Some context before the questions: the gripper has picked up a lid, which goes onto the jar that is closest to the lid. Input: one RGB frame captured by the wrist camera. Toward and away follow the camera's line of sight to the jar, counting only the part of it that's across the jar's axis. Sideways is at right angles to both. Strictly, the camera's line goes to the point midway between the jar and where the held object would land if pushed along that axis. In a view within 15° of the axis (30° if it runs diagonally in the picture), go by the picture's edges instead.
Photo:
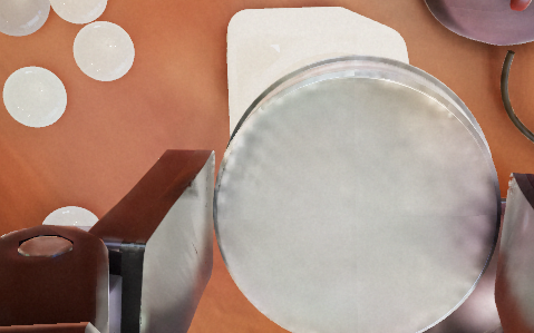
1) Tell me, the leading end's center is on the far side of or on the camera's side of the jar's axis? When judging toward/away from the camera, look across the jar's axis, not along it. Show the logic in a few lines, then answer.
Leading end at (356, 192), jar at (335, 144)
Gap along the axis ≈ 36.5 mm
Pushed straight on, it lands at (326, 136)
Its miss has a component of 11.7 px towards the camera
Scale that way ≈ 4.67 px/mm
Offset = 11.7 / 4.67 = 2.5 mm
Answer: camera's side

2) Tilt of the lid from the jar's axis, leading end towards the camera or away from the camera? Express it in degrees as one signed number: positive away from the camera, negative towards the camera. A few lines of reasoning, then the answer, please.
Leading end at (356, 192)
10 mm back along its center line: (356, 213)
If it were straight, that would be at (368, 213)
The difference has a component of 5.2 px towards the camera
At about 6.34 px/mm, that's 5.2 / 6.34 = 0.8 mm
Its rear end leans asin(0.8 / 10) = 5° that way, so its leading end points away from the camera
Answer: 5

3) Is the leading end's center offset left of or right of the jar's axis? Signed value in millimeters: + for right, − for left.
-0.8

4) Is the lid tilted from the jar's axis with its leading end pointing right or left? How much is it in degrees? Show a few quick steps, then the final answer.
Leading end at (356, 192)
10 mm back along its center line: (356, 213)
If it were straight, that would be at (368, 213)
The difference has a component of 10.3 px left
At about 6.82 px/mm, that's 10.3 / 6.82 = 1.5 mm
Its rear end leans asin(1.5 / 10) = 9° that way, so its leading end points right
Answer: 9° right
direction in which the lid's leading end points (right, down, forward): [0.04, -0.24, 0.97]
